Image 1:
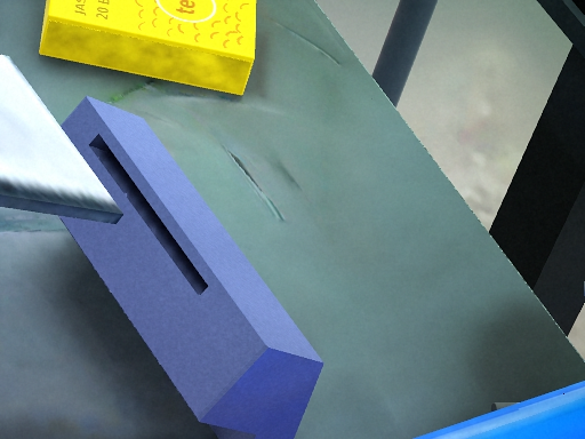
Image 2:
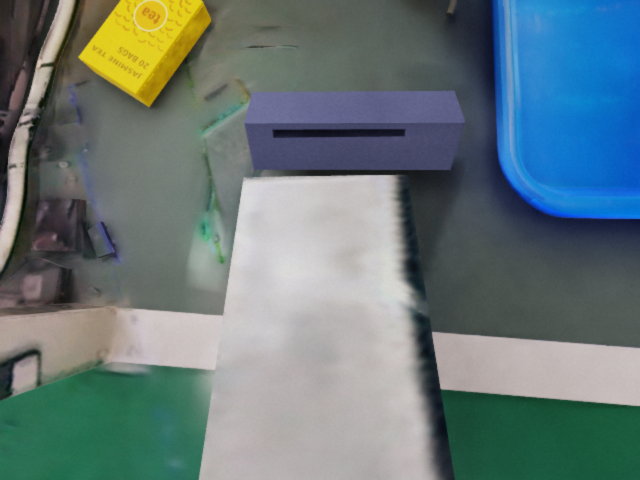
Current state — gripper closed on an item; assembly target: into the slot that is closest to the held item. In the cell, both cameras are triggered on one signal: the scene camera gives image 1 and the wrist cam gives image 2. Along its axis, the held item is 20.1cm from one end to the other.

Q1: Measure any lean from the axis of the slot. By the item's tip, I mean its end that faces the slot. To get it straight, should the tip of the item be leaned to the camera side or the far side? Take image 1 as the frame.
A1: Lean it 2° to the far side.

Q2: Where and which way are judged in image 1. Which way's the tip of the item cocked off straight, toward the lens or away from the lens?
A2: Toward

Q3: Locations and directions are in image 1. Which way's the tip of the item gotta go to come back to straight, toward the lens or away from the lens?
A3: Away

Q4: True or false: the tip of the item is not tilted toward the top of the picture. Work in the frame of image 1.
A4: False

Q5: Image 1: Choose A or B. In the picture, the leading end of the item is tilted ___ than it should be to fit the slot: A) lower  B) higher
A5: B

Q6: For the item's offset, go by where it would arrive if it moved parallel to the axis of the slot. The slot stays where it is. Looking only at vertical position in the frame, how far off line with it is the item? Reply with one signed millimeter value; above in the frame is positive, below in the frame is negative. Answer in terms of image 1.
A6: +14.1 mm
